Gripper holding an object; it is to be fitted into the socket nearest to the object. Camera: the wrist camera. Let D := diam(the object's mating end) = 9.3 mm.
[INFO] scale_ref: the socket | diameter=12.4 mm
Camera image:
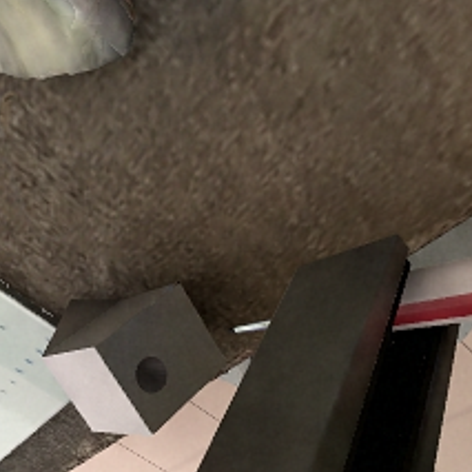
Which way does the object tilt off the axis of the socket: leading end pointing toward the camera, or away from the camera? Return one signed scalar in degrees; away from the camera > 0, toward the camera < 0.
-0.2
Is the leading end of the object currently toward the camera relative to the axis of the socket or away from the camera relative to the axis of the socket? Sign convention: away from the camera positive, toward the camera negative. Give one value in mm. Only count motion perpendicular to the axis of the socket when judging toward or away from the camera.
-5.1
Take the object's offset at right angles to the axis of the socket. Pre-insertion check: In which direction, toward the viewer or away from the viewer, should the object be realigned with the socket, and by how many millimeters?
Away from the viewer, 5.1 mm
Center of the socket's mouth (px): (151, 374)
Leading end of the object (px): (229, 331)
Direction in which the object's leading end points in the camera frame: [-0.59, 0.10, 0.80]
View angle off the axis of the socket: 31.4°
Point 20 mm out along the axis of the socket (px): (185, 371)
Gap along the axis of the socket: 49.2 mm
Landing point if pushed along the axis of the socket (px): (135, 347)
